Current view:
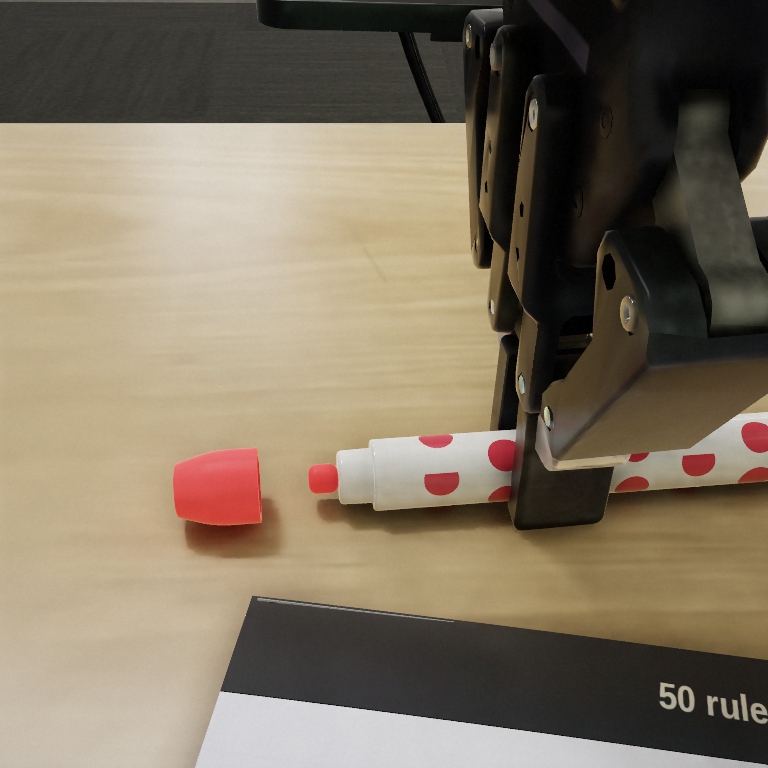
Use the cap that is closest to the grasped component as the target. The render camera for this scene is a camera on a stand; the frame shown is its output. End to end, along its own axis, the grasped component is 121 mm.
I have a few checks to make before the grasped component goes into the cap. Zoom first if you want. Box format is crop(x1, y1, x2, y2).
crop(220, 330, 550, 660)
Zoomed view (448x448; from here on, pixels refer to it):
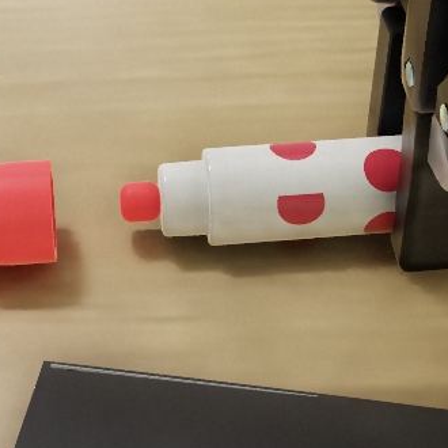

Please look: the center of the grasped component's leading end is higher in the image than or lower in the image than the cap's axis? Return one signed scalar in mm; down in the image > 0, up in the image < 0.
-0.4

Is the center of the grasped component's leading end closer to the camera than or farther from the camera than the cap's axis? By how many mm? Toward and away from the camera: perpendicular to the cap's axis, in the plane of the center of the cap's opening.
Unclear from this view: somewhere between 11.0 mm closer and 15.0 mm farther. A closer look or another angle would help.

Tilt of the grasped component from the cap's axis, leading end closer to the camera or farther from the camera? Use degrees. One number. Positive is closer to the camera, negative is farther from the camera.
0

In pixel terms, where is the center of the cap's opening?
[53, 210]

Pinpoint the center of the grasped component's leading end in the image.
[120, 203]

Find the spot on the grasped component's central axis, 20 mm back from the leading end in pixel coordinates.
[234, 195]

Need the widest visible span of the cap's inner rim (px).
78

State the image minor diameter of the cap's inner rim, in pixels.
3

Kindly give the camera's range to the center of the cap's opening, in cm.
22.2 cm

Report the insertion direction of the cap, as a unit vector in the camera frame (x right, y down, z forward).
[-0.99, 0.06, -0.10]

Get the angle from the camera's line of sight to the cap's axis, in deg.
88

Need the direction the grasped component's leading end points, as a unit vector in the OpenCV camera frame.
[-0.99, 0.06, -0.09]

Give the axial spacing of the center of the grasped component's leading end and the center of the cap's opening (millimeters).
11.4

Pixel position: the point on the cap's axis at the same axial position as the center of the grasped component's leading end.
[120, 205]

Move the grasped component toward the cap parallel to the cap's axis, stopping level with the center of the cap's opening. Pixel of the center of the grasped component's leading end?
[53, 208]
